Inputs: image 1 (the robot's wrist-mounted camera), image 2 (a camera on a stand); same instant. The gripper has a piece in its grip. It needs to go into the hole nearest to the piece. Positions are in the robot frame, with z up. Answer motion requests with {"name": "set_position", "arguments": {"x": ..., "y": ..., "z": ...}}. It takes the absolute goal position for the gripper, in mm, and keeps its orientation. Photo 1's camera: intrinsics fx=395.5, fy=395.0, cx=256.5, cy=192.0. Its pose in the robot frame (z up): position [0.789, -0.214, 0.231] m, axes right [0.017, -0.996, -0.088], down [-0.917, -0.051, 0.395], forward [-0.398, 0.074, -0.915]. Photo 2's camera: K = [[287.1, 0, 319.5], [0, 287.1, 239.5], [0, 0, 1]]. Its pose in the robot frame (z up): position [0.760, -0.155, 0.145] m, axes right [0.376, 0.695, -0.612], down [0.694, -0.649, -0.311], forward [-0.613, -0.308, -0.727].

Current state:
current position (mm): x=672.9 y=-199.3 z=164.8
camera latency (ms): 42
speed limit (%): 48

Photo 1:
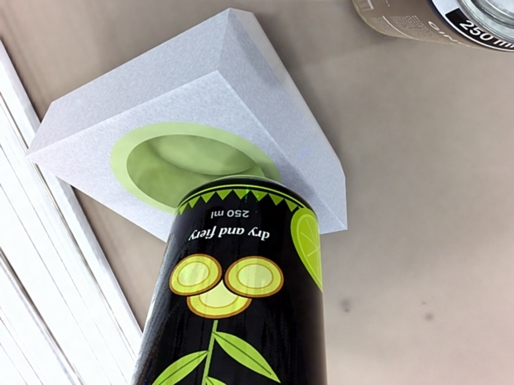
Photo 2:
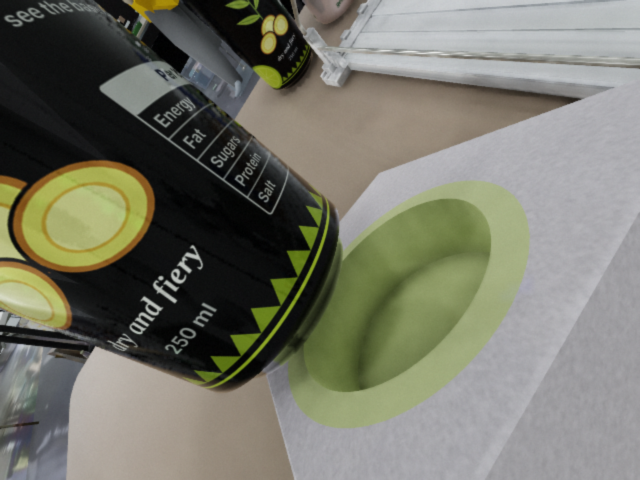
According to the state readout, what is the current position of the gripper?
x=672.9 y=-199.3 z=164.8

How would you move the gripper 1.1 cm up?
{"name": "set_position", "arguments": {"x": 672.9, "y": -199.3, "z": 175.8}}

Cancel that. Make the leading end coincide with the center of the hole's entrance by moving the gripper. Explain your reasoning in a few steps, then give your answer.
Now at x=672.9 y=-199.3 z=164.8
Move by x=9.9 y=22.9 z=-9.3
x: 672.9 + 9.9 = 682.8
y: -199.3 + 22.9 = -176.4
z: 164.8 - 9.3 = 155.5
Answer: {"name": "set_position", "arguments": {"x": 682.8, "y": -176.4, "z": 155.5}}
